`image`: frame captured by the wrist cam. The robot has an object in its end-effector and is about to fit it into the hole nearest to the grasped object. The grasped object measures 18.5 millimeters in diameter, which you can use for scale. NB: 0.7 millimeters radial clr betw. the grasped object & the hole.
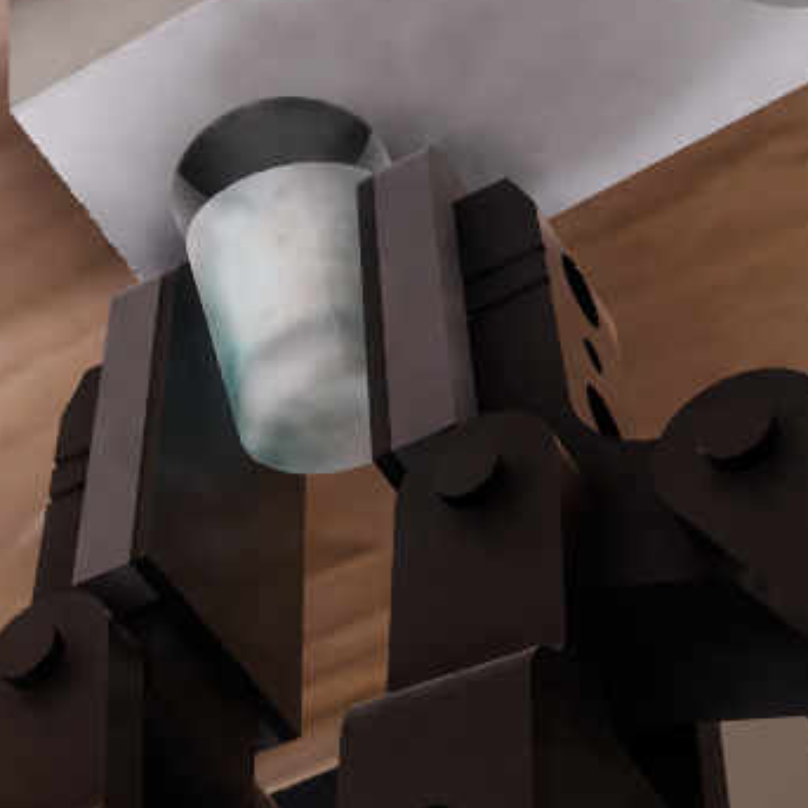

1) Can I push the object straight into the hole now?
No. Swing the object's tail end 22 degrees closer to the camera, pivoting on its leading end. Then push it straight in.

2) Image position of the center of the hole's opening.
(282, 192)

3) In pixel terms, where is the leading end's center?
(291, 227)

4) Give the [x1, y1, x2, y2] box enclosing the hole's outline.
[171, 96, 392, 283]

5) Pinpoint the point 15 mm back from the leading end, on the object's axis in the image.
(327, 374)

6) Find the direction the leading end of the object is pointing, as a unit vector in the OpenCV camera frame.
[-0.17, -0.76, 0.62]

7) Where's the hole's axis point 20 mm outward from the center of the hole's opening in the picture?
(310, 328)

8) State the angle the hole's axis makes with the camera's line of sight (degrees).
34 degrees

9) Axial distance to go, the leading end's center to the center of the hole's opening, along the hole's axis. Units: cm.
0.55 cm

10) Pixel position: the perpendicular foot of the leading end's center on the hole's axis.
(290, 227)

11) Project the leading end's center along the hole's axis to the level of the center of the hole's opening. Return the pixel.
(284, 192)

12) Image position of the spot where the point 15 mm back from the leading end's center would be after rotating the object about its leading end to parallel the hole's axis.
(313, 331)
